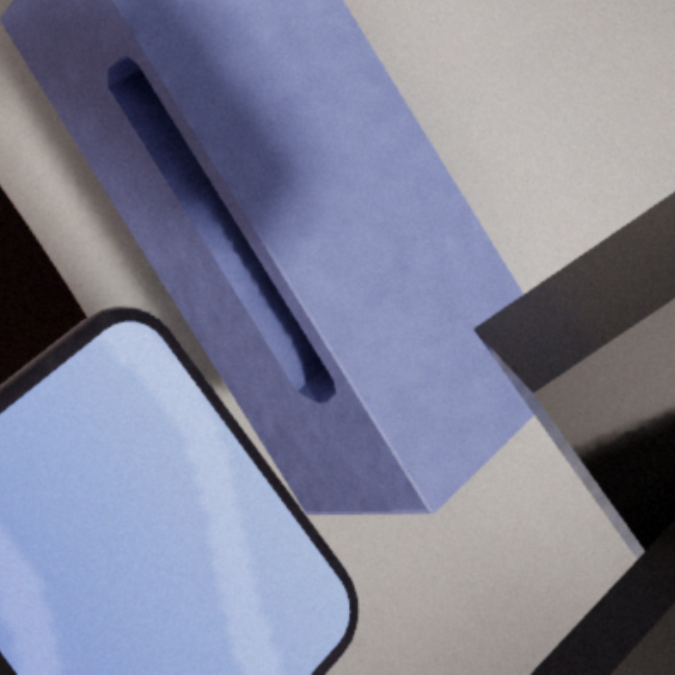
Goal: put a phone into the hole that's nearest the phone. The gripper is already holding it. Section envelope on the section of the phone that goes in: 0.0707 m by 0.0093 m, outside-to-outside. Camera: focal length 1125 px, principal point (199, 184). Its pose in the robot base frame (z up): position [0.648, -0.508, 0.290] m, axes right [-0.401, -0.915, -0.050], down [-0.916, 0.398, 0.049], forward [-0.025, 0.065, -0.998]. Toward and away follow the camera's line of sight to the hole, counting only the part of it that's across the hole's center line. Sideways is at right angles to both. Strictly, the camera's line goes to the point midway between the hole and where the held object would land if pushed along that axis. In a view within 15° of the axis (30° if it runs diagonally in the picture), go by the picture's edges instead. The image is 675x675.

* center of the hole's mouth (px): (219, 233)
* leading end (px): (254, 450)
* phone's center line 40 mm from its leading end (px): (75, 617)
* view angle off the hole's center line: 59.7°
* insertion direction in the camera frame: [0.73, -0.46, 0.51]
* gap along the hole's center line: 22.9 mm
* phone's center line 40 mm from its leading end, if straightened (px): (69, 603)
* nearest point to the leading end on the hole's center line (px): (127, 295)
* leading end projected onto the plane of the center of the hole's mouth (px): (343, 376)
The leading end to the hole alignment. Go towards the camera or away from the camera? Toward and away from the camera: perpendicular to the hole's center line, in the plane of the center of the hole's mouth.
away
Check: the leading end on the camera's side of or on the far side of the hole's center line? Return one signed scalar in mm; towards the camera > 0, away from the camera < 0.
4.9
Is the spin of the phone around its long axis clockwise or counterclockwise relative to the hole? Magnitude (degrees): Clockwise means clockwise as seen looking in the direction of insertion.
counterclockwise, 1.1°
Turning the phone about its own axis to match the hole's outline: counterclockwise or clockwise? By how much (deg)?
clockwise, 1.1°
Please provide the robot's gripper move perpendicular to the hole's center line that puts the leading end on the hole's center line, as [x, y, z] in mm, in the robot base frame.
[32.0, 10.6, -8.6]
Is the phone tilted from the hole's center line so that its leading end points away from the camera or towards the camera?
towards
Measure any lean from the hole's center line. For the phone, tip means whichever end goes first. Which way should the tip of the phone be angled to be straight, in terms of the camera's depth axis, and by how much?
Away from the camera, 3.7°
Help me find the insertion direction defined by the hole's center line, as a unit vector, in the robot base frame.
[0.12, -0.81, -0.57]
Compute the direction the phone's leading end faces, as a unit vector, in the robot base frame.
[0.19, -0.83, -0.52]
